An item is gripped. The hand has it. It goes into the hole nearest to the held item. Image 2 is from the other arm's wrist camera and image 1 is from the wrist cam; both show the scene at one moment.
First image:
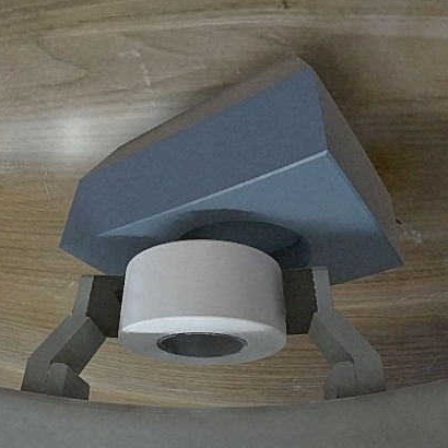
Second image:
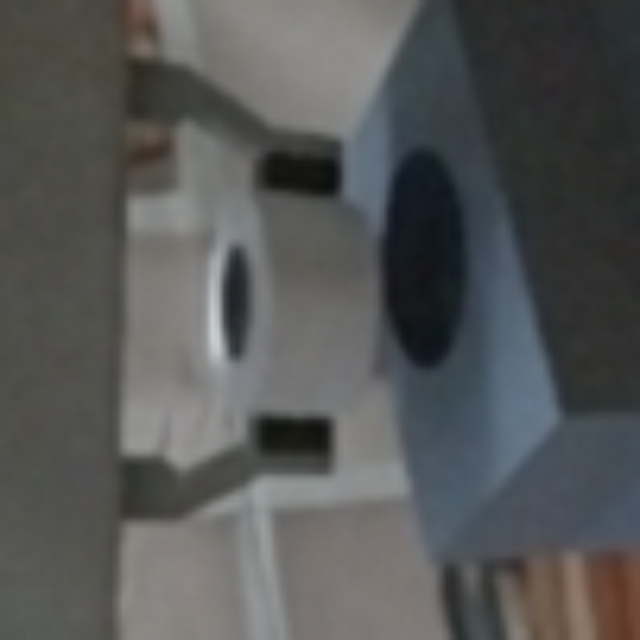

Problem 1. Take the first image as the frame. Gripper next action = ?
Swing the item's tail end 3.2° to the left, pivoting on its leading end. Move the item 13.5 mm to the right and 11.5 mm away from the viewer. Then slide it straight in.

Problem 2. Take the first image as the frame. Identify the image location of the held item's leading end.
(203, 278)

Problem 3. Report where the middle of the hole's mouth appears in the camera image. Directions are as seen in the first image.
(242, 257)

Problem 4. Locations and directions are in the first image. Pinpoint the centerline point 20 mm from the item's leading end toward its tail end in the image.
(202, 332)

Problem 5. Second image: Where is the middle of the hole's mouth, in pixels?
(422, 259)

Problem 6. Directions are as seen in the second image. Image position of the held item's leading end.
(344, 309)

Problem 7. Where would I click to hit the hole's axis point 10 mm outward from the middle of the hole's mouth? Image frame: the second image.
(380, 258)

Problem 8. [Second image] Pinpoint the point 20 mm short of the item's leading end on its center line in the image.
(257, 302)

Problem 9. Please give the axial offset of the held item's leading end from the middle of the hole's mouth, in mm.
14.7 mm

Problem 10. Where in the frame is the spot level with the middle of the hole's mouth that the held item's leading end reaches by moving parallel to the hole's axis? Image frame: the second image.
(403, 309)

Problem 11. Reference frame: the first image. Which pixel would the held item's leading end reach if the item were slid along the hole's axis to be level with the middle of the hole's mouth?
(206, 241)

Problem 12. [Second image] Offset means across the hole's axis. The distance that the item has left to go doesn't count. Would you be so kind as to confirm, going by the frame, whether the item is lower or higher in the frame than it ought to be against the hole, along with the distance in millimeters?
Lower, 12.5 mm
